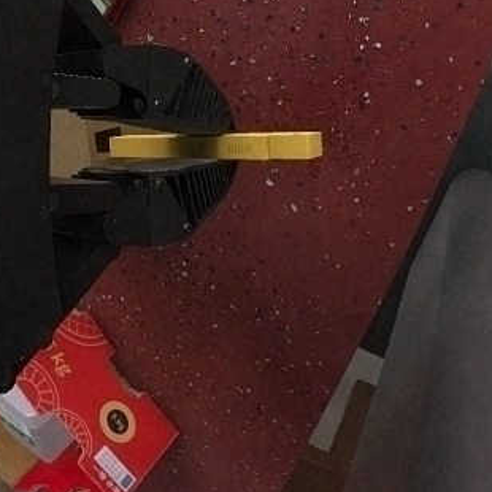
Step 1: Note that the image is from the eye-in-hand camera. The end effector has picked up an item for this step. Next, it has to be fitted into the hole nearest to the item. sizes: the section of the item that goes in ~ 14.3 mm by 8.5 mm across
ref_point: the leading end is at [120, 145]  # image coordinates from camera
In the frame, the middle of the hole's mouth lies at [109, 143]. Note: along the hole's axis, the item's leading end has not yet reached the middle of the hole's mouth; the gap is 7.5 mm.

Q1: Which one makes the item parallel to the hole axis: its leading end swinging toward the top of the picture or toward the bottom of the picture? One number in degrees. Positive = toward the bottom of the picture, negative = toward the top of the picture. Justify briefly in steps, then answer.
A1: Leading end at [120, 145]
50 mm back along its center line: [199, 145]
If it were straight, that would be at [206, 143]
The difference has a component of 2.1 px toward the bottom of the picture
At about 2.44 px/mm, that's 2.1 / 2.44 = 0.9 mm
Its rear end leans asin(0.9 / 50) = 1° that way, so its leading end points toward the top of the picture
Final answer: 1
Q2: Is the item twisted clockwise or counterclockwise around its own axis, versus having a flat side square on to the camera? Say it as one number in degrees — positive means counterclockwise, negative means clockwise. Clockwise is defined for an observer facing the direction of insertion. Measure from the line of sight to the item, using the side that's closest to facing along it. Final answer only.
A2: 6
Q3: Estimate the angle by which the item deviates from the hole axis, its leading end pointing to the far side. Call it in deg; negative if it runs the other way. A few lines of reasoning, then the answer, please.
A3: If it were straight, the item would be seen about 47° from end-on
It's seen about 41° from end-on
Its rear end leans 47 - 41 = 6° to the near side, so its leading end points to the far side
Final answer: 6
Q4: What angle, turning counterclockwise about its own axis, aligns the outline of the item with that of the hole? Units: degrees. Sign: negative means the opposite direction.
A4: 5
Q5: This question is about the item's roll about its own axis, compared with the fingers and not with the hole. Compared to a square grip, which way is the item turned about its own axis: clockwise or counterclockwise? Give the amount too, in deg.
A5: 7° counterclockwise
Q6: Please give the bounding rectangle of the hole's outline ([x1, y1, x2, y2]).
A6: [94, 126, 123, 161]
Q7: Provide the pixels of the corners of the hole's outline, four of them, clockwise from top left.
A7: [94, 132], [120, 126], [123, 152], [98, 161]
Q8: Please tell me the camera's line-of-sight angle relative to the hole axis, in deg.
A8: 45
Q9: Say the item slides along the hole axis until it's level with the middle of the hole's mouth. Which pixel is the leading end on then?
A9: [109, 145]
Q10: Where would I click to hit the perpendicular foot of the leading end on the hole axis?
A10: [120, 142]
